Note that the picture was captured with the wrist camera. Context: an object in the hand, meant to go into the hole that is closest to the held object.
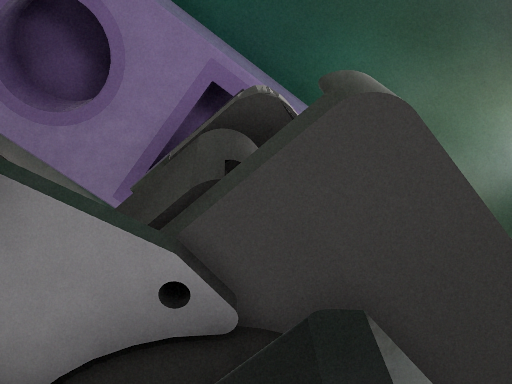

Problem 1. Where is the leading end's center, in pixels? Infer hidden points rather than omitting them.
[225, 180]
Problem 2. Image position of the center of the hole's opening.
[216, 170]
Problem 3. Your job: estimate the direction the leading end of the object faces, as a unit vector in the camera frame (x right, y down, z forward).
[-0.04, -0.37, 0.93]
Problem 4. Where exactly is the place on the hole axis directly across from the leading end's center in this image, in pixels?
[214, 188]
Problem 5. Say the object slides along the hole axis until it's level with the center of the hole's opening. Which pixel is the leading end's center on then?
[227, 163]
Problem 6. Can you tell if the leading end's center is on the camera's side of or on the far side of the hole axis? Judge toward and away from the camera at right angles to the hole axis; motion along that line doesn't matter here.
Camera's side
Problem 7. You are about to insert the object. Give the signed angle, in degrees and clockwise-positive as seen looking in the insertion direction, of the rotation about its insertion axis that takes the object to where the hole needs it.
-12.1°
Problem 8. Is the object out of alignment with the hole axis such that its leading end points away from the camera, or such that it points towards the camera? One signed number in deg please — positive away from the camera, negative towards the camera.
-1.4
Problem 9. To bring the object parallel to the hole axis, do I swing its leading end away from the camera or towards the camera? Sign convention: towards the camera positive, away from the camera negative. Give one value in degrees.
-1.4
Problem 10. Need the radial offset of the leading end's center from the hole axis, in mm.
5.0
